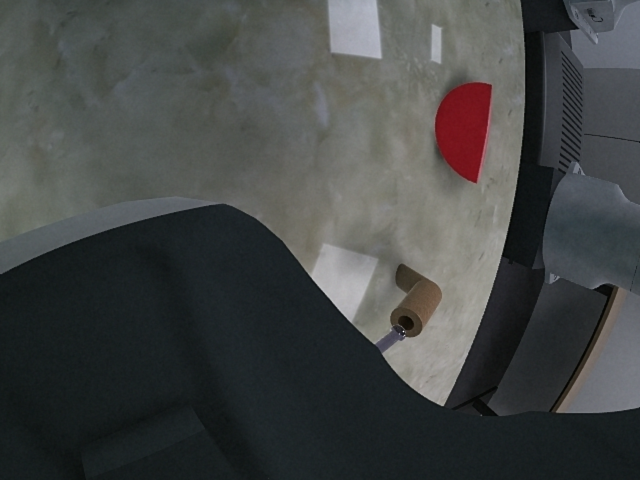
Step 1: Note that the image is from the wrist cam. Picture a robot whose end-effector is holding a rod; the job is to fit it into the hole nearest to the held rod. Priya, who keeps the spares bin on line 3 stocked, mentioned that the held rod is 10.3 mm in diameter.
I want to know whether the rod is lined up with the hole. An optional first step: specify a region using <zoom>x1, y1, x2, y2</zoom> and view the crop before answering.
<zoom>340, 270, 440, 370</zoom>
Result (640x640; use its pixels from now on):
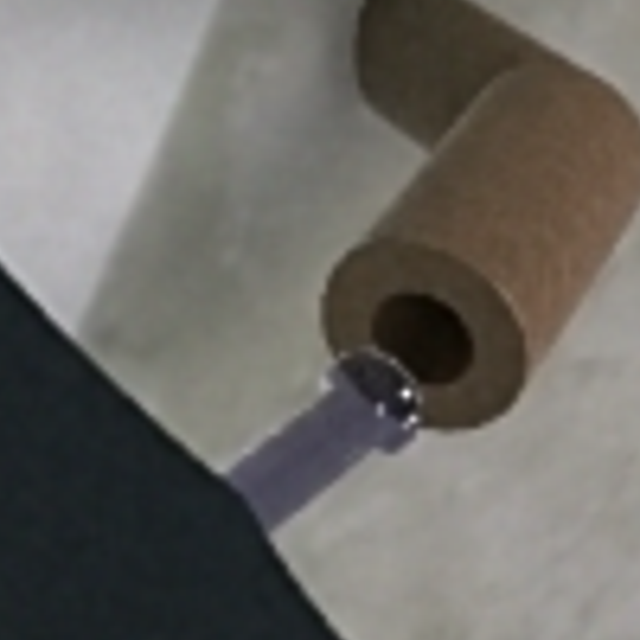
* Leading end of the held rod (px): (383, 393)
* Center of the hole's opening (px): (422, 339)
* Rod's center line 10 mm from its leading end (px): (315, 448)
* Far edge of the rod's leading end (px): (360, 423)
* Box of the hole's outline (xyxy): [370, 291, 474, 386]
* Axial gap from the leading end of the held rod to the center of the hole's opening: 11.9 mm
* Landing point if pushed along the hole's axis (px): (436, 323)

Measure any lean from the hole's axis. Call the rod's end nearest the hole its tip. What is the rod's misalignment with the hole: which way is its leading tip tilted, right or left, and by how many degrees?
Right, 10 degrees

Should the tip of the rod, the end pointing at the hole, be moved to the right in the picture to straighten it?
No

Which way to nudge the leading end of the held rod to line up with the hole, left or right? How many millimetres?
0.2 mm left

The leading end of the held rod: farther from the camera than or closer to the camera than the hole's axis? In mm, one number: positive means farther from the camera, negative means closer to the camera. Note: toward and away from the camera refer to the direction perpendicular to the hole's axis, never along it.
-2.8

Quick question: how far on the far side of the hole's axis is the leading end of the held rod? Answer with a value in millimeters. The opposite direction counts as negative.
-2.8
